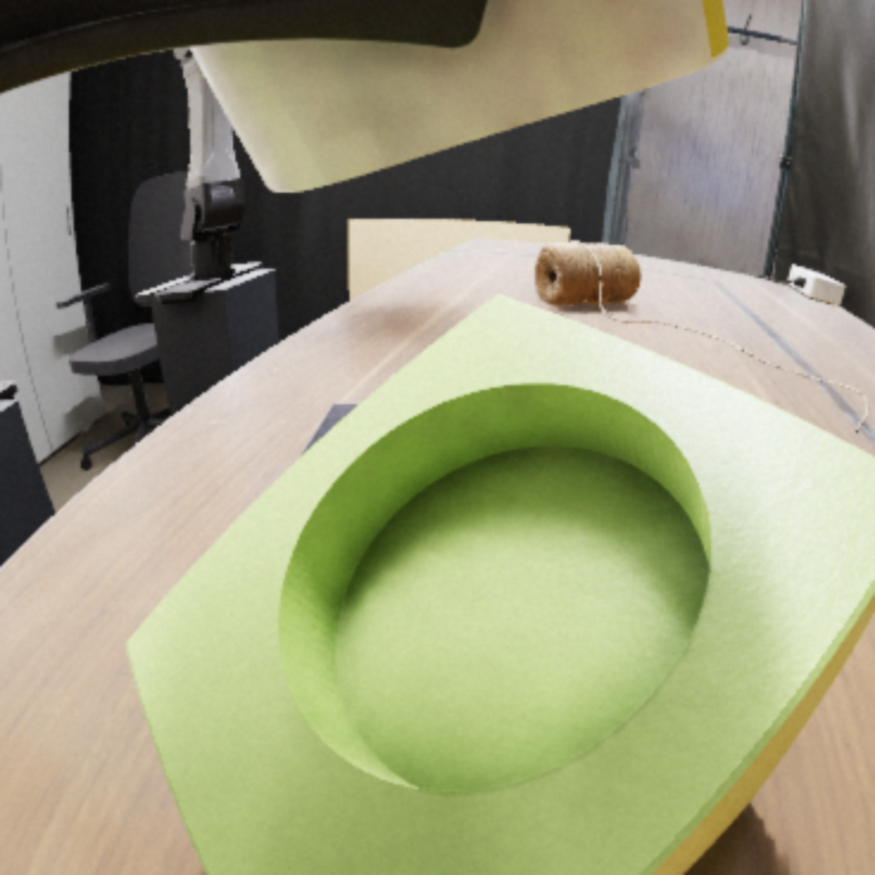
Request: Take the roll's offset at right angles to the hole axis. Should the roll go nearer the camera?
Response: Yes
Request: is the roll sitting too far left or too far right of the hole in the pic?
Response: too far right
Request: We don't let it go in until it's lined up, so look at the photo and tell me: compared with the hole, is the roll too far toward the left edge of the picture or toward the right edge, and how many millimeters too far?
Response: Toward the right edge, 29.2 mm
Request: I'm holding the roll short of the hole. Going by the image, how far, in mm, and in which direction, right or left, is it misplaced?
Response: 29.2 mm, right
